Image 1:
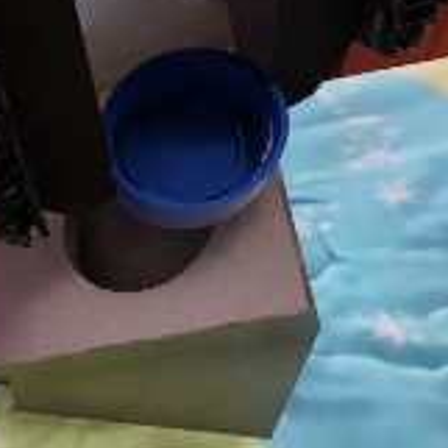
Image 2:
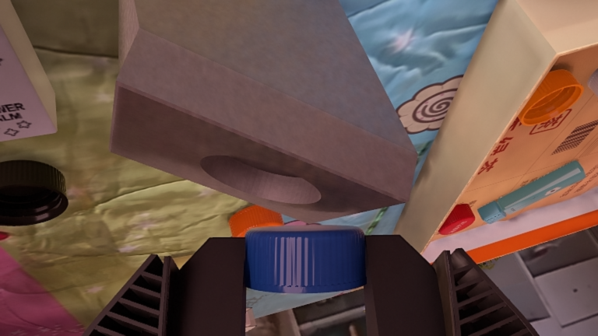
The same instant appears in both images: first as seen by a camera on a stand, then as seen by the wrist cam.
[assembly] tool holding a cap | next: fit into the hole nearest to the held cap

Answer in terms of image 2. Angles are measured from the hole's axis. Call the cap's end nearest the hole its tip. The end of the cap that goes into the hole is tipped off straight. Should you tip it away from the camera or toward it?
away
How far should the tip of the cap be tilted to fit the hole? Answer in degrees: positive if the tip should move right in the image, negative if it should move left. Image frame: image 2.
+17°
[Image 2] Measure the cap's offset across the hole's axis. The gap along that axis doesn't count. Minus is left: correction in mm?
-15 mm
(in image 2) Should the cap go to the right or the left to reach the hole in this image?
The left
